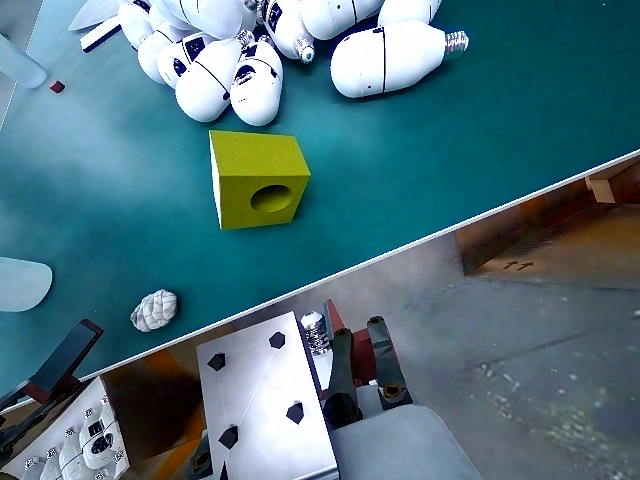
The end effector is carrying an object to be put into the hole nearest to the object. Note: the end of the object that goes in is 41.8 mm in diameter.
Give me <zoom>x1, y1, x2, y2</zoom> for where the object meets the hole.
<zoom>140, 100, 480, 440</zoom>
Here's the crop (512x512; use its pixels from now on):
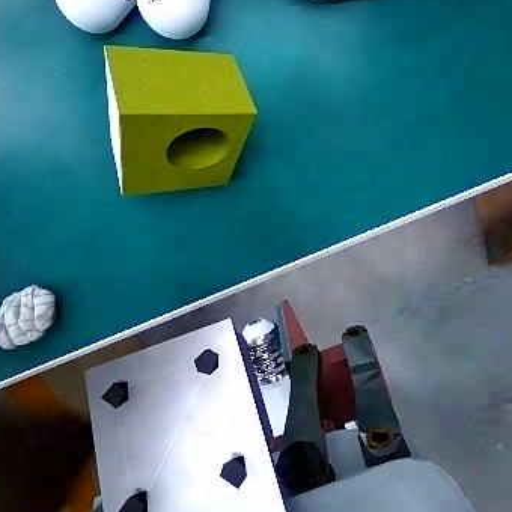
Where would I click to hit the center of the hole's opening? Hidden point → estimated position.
[199, 150]
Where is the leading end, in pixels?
[254, 322]
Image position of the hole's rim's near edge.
[192, 129]
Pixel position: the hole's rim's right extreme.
[230, 141]
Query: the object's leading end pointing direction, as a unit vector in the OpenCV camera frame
[-0.33, -0.94, 0.01]
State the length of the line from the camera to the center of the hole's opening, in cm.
23.1 cm
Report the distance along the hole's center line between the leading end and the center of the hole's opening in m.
0.1159 m
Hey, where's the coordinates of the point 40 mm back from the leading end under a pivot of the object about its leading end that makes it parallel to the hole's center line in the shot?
[280, 404]
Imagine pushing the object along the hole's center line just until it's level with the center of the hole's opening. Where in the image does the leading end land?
[198, 147]
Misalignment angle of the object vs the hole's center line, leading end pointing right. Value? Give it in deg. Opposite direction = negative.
-2
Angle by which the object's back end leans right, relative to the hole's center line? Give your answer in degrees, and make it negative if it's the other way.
2
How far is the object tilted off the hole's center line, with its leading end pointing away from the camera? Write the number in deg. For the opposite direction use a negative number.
-22
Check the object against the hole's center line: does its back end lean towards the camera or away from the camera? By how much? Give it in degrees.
Away, 22°
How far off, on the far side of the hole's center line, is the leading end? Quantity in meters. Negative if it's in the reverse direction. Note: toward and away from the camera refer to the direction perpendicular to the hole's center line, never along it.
-0.0023
